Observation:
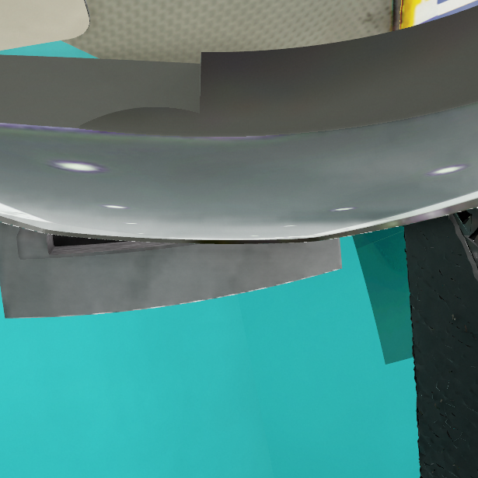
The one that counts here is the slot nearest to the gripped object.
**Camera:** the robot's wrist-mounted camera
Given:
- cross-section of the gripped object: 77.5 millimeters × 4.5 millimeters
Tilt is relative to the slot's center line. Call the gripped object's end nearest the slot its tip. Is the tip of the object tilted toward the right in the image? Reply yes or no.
yes
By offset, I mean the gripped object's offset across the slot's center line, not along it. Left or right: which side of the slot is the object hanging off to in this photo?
left
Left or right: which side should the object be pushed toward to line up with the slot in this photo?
right
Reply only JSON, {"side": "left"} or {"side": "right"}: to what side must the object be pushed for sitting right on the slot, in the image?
{"side": "right"}
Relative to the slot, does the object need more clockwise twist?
No.
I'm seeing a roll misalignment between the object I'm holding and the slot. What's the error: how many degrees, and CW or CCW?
8.7° CW
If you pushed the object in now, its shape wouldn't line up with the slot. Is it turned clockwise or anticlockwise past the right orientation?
It's turned clockwise past it.
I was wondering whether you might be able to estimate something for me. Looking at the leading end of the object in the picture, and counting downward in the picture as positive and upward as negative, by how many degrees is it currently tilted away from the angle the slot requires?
+9.3°
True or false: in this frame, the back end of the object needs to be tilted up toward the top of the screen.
False
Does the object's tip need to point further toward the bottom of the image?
No
